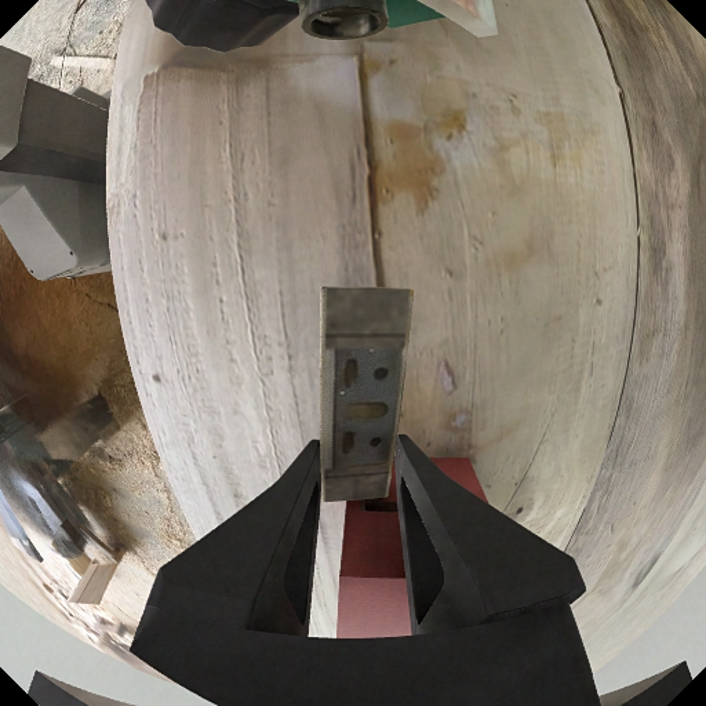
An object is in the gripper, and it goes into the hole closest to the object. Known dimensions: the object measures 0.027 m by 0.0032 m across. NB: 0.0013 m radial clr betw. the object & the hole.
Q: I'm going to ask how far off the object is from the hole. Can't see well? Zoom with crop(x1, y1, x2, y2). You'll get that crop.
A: crop(170, 240, 490, 560)
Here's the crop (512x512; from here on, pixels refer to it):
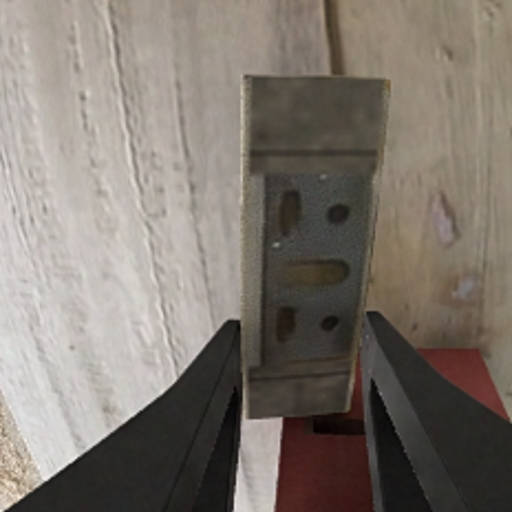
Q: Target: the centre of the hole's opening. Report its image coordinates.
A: [372, 427]
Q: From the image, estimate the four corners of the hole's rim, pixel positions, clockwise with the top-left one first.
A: [313, 417], [428, 420], [431, 435], [312, 433]
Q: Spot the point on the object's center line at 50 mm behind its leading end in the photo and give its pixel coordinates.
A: [308, 236]
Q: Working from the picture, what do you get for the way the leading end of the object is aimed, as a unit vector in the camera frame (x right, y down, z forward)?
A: [-0.05, 0.93, 0.36]
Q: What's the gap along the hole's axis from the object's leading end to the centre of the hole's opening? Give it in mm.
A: 1 mm
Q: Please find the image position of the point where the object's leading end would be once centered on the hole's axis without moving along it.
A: [373, 423]
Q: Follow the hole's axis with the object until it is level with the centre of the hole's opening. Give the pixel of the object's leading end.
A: [295, 416]
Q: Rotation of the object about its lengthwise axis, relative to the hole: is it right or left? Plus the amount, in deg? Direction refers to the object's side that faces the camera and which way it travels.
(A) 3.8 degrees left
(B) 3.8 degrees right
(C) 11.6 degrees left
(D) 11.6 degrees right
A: D
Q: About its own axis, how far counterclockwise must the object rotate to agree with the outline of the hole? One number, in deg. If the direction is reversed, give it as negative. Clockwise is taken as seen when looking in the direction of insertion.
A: -11.6
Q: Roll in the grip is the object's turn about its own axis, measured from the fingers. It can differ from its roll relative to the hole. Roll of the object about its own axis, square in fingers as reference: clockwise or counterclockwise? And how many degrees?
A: Counterclockwise, 8.9 degrees
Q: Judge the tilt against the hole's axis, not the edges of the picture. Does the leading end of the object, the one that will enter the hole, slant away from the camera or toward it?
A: away
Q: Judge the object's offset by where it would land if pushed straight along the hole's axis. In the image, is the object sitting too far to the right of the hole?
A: No
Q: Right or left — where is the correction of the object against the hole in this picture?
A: Right
